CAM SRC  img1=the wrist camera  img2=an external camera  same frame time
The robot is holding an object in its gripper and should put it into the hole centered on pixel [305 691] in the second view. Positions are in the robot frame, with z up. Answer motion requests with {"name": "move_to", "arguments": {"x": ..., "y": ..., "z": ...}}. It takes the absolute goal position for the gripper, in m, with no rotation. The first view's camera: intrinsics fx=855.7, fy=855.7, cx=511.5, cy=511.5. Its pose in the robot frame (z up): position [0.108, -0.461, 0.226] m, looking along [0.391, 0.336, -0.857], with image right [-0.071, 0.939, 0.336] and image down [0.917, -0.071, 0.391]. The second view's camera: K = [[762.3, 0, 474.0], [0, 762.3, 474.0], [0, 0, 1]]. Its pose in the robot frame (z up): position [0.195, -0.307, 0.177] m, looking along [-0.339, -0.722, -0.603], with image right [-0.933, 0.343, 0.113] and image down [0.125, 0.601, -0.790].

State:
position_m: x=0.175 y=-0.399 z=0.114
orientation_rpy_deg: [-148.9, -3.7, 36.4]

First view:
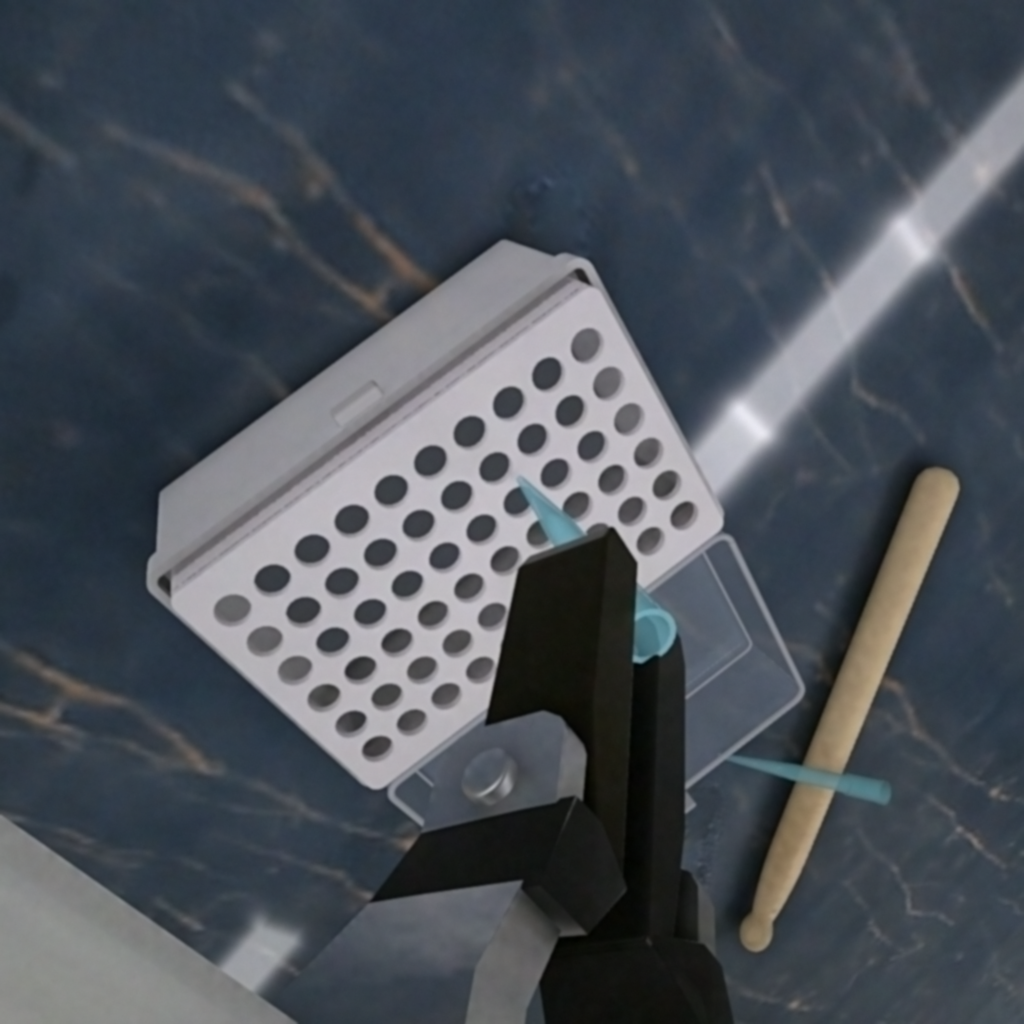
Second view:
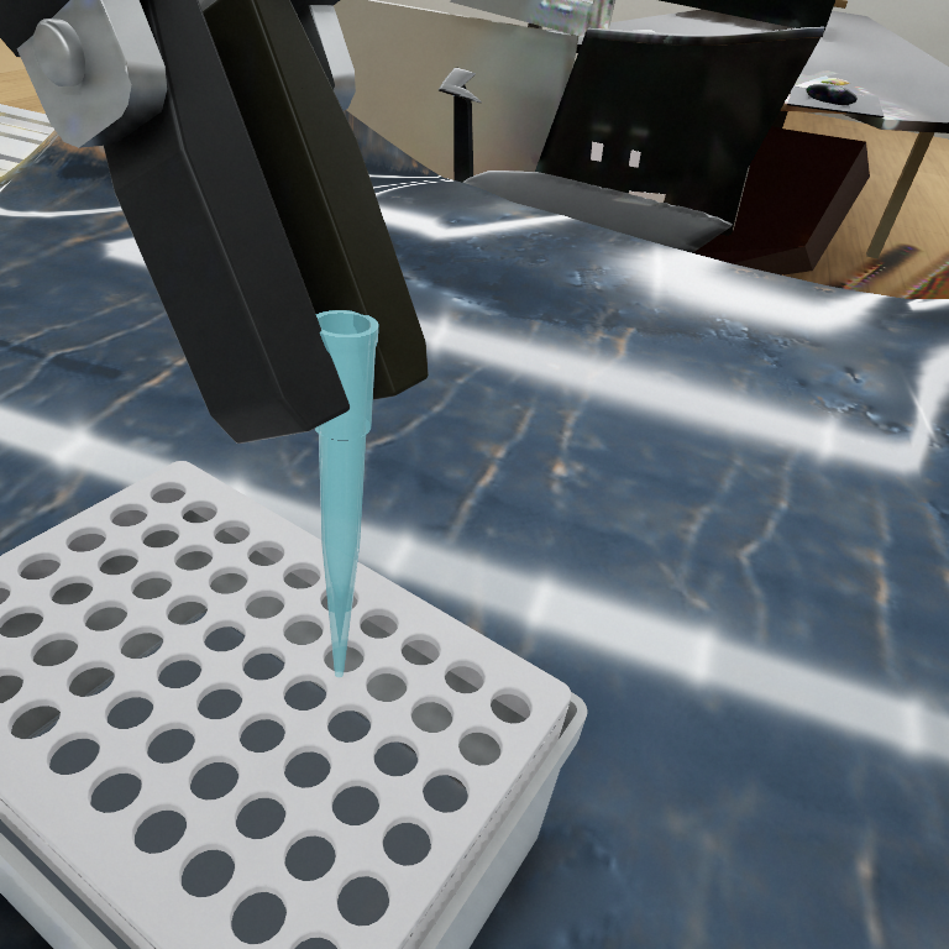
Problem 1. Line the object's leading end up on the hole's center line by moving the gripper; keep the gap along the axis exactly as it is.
{"name": "move_to", "arguments": {"x": 0.181, "y": -0.398, "z": 0.114}}
